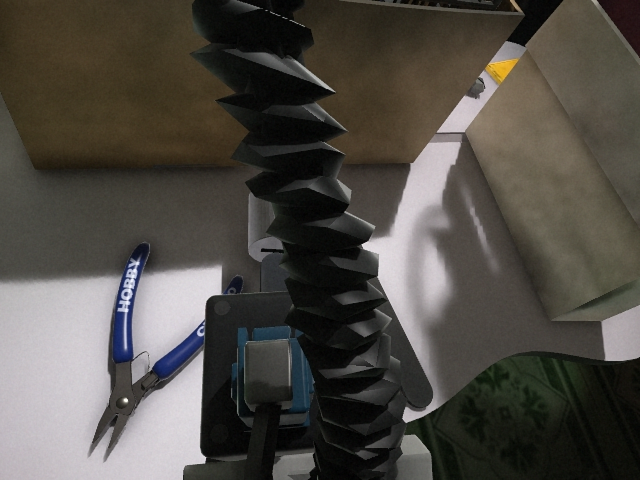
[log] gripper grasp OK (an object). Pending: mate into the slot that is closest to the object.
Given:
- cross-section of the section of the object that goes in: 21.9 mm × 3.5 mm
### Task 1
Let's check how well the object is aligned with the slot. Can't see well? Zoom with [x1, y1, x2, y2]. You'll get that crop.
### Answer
[220, 220, 320, 320]
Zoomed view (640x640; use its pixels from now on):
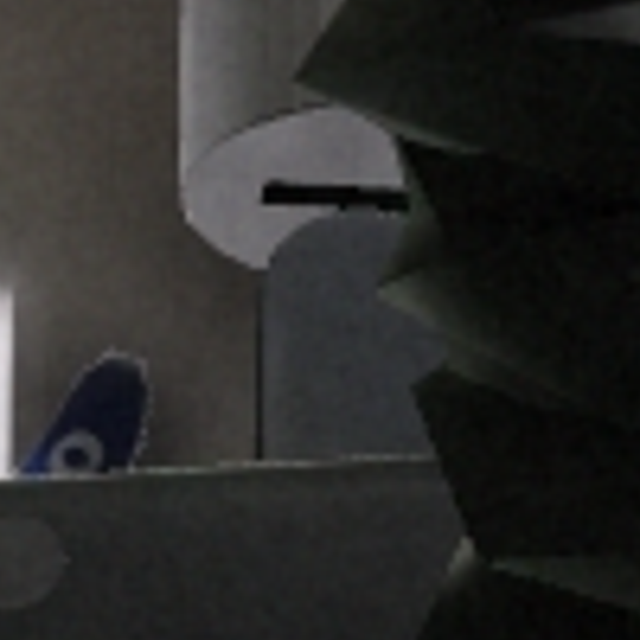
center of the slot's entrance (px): (377,198)
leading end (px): (372,218)
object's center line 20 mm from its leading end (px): (377,396)
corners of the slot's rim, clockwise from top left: (265,180), (495,194), (485,216), (258,203)
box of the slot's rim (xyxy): [258, 180, 495, 216]
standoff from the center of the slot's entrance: 8.0 mm
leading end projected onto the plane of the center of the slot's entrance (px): (369,144)
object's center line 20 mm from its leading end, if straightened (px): (378,410)
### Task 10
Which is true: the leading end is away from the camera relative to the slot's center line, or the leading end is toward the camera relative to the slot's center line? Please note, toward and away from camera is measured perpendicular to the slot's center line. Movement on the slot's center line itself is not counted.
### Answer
toward
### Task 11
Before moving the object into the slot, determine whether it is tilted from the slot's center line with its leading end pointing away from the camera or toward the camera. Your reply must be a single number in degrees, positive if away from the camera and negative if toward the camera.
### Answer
8
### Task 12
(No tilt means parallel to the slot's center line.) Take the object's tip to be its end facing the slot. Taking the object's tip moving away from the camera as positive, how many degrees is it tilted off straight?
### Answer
8°
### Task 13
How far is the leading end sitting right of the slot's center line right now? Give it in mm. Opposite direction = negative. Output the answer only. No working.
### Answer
-0.6
